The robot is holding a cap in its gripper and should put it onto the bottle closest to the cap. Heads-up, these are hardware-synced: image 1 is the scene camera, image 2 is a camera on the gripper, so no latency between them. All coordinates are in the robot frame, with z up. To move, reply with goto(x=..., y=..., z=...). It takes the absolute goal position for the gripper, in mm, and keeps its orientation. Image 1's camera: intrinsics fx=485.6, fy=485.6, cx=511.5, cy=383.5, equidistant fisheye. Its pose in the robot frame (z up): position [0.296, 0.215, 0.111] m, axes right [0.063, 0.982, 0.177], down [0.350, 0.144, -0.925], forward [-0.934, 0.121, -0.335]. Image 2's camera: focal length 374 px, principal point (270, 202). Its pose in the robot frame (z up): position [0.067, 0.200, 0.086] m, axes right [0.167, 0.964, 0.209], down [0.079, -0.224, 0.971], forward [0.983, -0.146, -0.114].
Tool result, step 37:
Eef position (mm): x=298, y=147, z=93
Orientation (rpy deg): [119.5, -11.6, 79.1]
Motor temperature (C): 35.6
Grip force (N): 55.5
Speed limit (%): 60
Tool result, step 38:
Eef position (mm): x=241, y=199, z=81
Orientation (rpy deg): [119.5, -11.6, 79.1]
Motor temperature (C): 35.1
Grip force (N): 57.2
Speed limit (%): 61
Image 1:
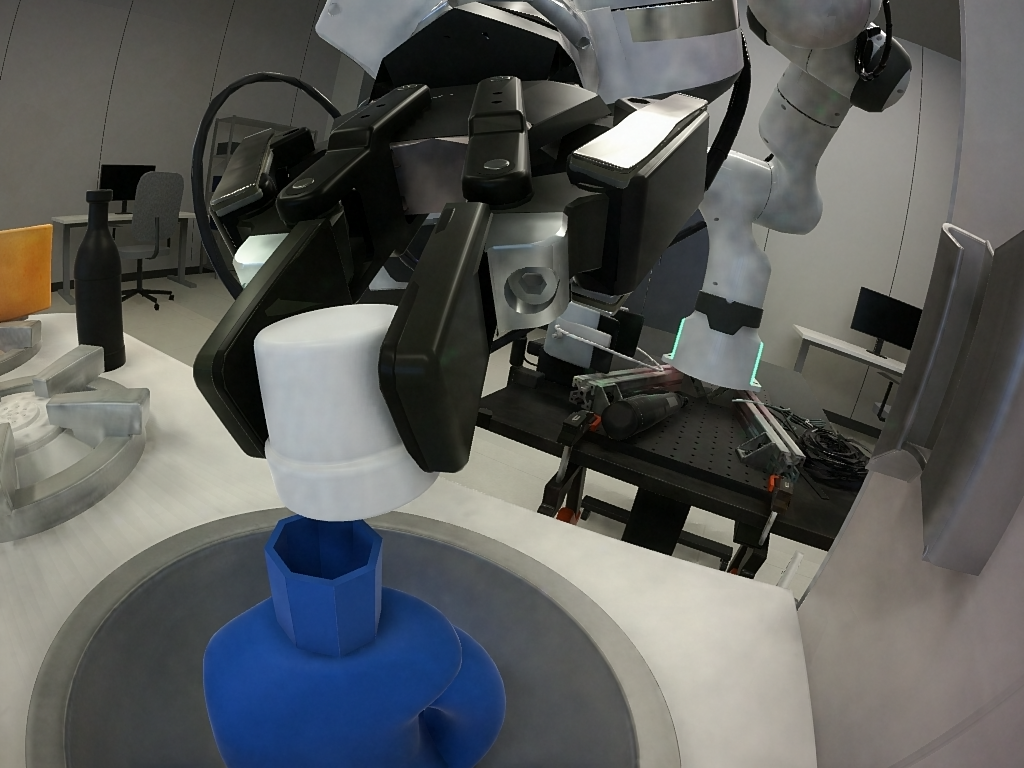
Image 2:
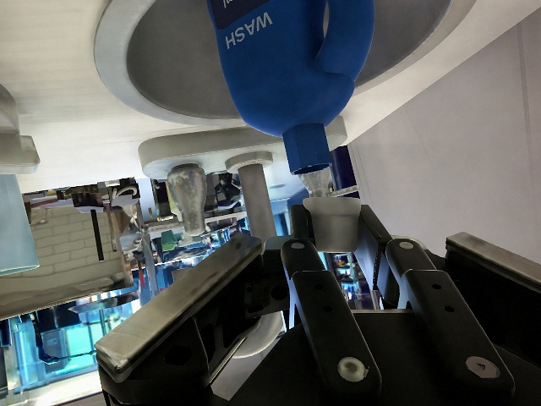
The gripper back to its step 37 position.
goto(x=298, y=147, z=93)
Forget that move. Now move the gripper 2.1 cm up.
goto(x=241, y=199, z=102)
